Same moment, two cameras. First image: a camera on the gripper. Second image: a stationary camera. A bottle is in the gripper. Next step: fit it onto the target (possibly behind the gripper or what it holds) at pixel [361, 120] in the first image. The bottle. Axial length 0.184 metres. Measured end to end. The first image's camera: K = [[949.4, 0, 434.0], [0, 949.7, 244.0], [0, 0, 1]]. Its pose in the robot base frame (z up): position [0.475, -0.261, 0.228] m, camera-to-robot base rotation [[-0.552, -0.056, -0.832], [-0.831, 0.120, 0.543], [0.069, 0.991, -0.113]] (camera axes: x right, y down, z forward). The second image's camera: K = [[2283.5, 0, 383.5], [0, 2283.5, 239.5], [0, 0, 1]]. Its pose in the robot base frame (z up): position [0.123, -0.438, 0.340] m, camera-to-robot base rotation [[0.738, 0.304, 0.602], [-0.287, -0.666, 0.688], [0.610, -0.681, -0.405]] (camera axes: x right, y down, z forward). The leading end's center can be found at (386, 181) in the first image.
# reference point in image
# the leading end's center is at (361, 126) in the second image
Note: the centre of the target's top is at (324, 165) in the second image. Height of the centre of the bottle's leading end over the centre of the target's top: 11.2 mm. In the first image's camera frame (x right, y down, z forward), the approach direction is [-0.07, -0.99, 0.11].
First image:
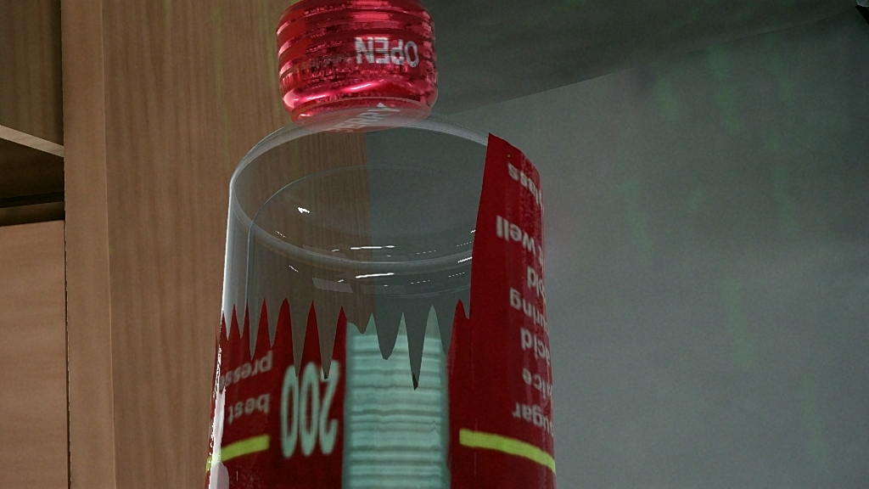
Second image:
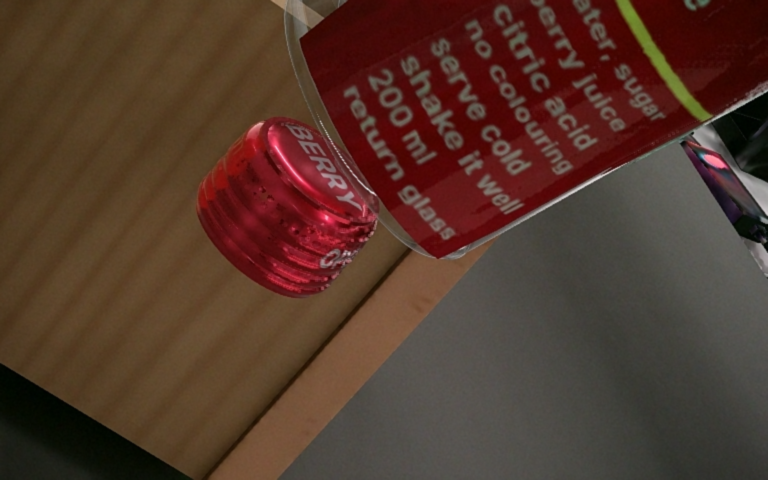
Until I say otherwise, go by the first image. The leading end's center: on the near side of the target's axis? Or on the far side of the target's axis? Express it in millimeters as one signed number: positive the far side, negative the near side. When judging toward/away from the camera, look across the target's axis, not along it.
-0.2
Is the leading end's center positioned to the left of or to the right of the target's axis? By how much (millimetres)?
3.7 mm right
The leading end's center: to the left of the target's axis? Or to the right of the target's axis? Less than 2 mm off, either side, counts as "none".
right
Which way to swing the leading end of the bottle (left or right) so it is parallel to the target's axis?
left
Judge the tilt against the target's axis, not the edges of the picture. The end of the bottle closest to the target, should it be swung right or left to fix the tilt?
It should be swung left.
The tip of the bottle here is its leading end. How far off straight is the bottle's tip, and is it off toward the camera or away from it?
19.6°, away from the camera
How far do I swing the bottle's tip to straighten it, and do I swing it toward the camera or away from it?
19.6°, toward the camera
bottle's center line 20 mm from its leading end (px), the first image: (384, 285)
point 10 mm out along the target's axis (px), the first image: (365, 176)
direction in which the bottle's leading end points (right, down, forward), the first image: [-0.01, -0.90, 0.44]
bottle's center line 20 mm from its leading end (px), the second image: (464, 69)
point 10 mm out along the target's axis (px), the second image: (360, 124)
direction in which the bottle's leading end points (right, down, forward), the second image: [-0.84, 0.45, 0.29]
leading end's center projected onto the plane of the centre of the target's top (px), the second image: (320, 173)
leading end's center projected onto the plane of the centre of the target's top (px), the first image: (382, 119)
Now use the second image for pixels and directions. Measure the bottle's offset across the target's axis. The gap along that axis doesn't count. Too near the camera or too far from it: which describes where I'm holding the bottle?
Too near the camera.
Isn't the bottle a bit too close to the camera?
Yes
